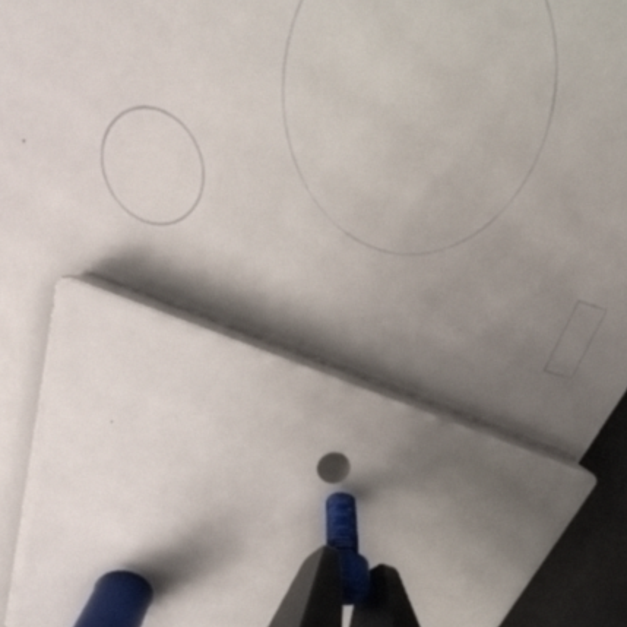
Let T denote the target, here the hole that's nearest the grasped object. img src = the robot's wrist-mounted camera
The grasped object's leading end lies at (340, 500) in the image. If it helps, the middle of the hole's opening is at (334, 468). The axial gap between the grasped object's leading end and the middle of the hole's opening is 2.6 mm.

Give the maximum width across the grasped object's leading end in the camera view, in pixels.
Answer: 30 px

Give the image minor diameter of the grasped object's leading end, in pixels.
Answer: 19 px

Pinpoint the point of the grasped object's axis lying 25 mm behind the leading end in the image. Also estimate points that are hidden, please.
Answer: (343, 580)

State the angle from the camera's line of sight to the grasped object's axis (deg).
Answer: 50 deg

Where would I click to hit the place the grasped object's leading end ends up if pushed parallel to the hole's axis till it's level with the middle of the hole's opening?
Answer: (339, 496)

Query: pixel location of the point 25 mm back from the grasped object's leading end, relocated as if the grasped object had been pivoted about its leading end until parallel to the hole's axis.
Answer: (354, 551)

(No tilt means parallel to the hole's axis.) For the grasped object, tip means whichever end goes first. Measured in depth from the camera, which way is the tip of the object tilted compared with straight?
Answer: Toward the camera

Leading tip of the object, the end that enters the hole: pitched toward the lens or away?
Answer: Toward the lens

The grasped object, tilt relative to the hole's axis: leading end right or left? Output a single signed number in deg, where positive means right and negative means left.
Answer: 10

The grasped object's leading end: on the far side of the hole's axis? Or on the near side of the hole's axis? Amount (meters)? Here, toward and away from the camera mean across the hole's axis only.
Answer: Far side, 0.009 m

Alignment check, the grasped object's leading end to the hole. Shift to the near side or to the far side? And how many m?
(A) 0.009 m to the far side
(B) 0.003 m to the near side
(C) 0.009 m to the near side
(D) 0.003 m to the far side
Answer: C
